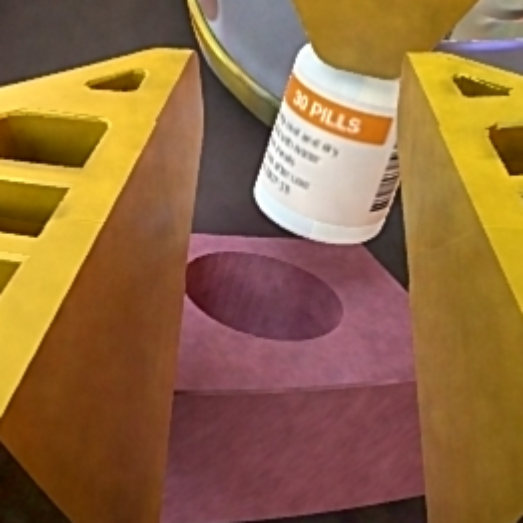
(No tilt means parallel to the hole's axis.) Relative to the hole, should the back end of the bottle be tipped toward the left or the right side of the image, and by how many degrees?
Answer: Toward the left side, 2.2 degrees
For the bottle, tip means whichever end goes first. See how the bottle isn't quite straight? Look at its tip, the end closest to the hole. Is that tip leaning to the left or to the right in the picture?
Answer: Left
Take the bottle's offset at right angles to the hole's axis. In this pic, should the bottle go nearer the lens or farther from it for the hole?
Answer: Nearer
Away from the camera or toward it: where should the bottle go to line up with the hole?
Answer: Toward it
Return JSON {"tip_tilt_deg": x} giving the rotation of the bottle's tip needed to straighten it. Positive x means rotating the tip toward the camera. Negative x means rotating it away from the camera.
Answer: {"tip_tilt_deg": 3.3}
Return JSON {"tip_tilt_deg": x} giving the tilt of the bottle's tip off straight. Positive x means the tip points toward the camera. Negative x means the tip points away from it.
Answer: {"tip_tilt_deg": -3.3}
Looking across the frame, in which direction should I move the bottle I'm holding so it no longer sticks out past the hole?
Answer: To the left.
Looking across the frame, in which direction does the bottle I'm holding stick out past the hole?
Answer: To the right.
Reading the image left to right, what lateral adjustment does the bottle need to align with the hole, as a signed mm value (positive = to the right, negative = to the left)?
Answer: -5.1 mm
